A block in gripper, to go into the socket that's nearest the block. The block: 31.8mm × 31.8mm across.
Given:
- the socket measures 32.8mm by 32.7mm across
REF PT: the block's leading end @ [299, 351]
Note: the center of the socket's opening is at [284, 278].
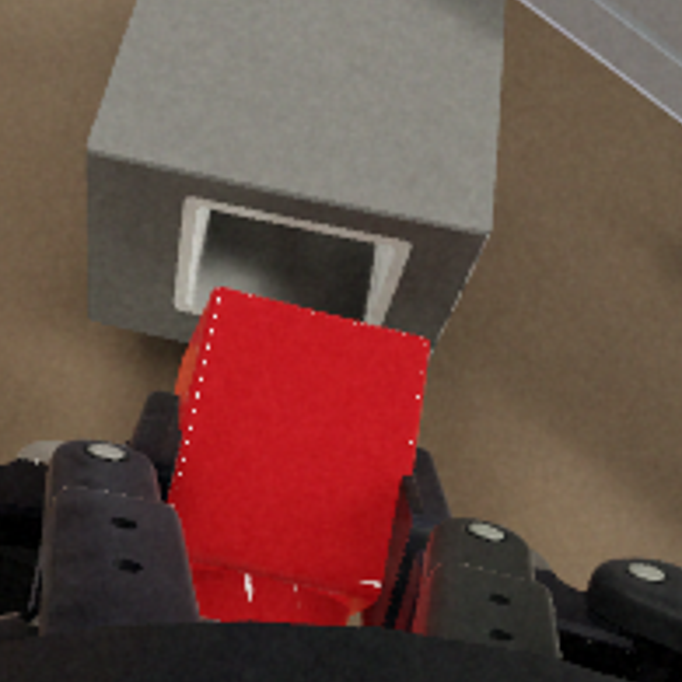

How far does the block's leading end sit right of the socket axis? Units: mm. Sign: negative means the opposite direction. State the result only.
4.4

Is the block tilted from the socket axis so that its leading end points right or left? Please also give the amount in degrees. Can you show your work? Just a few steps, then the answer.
Leading end at [299, 351]
30 mm back along its center line: [262, 541]
If it were straight, that would be at [264, 535]
The difference has a component of 0.7 px left
At about 7.21 px/mm, that's 0.7 / 7.21 = 0.1 mm
Its rear end leans asin(0.1 / 30) = 0° that way
=> 0°

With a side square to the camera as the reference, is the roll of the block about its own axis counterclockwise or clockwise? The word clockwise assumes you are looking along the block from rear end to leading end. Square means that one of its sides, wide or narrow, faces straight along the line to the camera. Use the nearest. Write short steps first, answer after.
Across its leading end, its midline runs from [196, 325] to [399, 375]
Square to the camera, that would run from [195, 331] to [403, 369]
So it's rolled about 9° clockwise
=> clockwise

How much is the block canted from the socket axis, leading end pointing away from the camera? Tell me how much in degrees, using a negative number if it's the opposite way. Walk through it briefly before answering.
Leading end at [299, 351]
30 mm back along its center line: [262, 541]
If it were straight, that would be at [264, 535]
The difference has a component of 6.4 px away from the camera
At about 2.29 px/mm, that's 6.4 / 2.29 = 2.8 mm
Its rear end leans asin(2.8 / 30) = 5° that way, so its leading end points toward the camera
=> -5

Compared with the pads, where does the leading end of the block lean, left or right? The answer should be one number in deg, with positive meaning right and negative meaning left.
-1

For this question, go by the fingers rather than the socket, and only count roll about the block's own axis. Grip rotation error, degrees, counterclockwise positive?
-5°

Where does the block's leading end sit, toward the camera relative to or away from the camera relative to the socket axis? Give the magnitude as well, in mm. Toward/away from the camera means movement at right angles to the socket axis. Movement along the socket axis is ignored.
toward, 16.0 mm

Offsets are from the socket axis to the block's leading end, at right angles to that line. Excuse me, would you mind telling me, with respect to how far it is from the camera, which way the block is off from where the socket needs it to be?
Too near the camera

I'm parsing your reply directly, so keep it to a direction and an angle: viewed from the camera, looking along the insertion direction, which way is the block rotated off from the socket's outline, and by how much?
clockwise 7°

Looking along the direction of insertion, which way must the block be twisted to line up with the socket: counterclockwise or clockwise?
counterclockwise

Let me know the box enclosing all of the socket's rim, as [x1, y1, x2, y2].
[185, 206, 397, 341]

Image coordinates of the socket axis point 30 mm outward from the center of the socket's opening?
[253, 435]

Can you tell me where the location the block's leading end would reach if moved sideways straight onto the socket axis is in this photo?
[262, 391]

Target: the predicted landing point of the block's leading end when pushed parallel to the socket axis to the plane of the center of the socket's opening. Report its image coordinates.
[320, 232]
